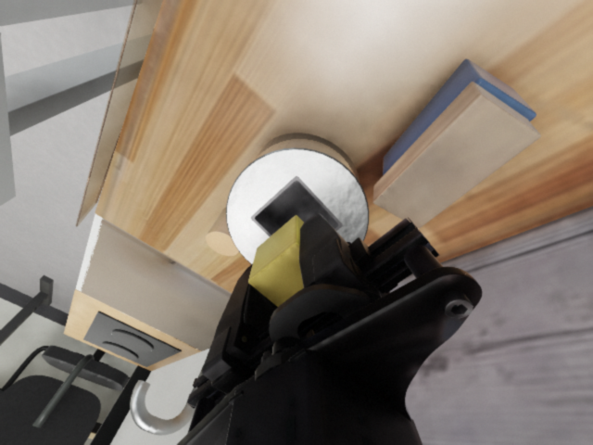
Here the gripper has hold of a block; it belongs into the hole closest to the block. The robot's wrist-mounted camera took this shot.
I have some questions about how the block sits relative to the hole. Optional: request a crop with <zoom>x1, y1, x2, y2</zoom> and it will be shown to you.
<zoom>220, 130, 450, 360</zoom>
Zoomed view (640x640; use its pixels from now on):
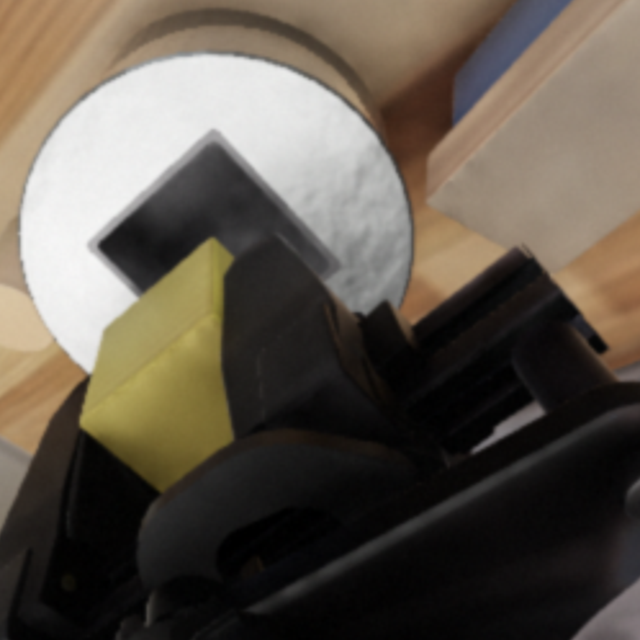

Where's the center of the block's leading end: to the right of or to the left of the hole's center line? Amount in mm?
1.6 mm right

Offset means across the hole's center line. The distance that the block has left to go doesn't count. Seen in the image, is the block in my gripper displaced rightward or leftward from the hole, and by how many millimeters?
Rightward, 1.6 mm

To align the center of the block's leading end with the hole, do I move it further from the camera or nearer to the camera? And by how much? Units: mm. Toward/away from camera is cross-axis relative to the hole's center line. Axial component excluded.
12.8 mm nearer

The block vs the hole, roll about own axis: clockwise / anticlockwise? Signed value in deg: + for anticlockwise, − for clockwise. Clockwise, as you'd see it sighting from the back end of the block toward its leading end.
-0.4

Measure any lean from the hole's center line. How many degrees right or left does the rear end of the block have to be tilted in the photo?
3.5° left.

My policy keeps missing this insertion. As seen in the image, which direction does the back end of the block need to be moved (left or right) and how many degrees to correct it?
Left, 3.5 degrees
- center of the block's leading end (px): x=211, y=335
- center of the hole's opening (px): x=213, y=255
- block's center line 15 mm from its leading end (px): x=211, y=381
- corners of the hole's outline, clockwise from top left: x=94, y=246, x=214, y=138, x=332, y=265, x=212, y=359
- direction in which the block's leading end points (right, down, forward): [0.00, -0.41, 0.91]
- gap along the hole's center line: 6.7 mm
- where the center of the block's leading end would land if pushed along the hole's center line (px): x=213, y=318
